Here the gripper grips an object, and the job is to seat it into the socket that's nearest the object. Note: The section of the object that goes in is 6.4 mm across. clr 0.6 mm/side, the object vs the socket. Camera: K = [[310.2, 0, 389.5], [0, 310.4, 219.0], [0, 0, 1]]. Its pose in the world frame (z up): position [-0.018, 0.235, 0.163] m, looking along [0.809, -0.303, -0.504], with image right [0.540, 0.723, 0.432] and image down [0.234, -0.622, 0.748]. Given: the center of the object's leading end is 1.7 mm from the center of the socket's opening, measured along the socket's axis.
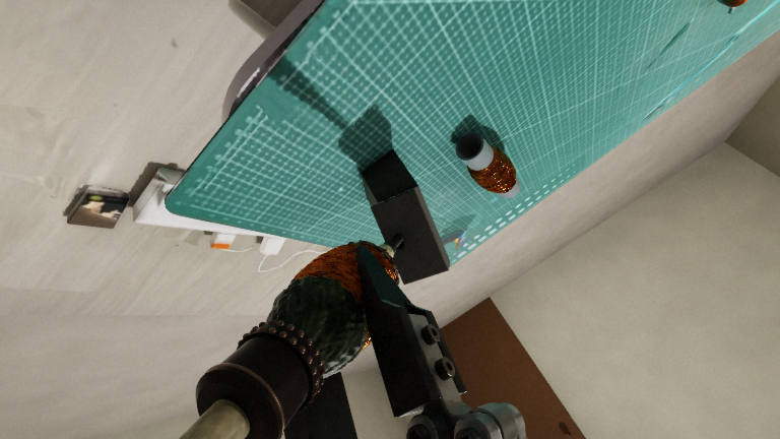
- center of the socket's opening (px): [398, 243]
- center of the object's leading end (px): [399, 237]
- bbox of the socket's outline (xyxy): [393, 238, 404, 249]
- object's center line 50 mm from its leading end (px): [374, 264]
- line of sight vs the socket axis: 20°
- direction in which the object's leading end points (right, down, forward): [0.29, -0.23, 0.93]
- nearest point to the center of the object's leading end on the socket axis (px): [398, 244]
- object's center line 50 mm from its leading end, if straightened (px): [378, 260]
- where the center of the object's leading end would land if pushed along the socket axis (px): [399, 236]

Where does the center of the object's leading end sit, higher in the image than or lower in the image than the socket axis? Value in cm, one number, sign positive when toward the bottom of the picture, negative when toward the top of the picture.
-0.51

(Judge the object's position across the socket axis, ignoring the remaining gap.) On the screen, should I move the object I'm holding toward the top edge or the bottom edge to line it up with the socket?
bottom

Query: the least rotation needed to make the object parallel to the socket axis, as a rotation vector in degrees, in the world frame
[-2, 0, -3]

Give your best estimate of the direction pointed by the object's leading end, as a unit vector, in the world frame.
[0.85, 0.07, -0.51]

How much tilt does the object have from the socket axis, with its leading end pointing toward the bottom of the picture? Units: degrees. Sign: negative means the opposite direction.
-3

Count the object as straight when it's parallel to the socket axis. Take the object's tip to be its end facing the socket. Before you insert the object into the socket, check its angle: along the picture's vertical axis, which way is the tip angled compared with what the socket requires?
Up

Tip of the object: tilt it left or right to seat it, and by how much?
Left by 3°

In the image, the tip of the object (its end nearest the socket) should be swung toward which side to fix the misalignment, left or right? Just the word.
left
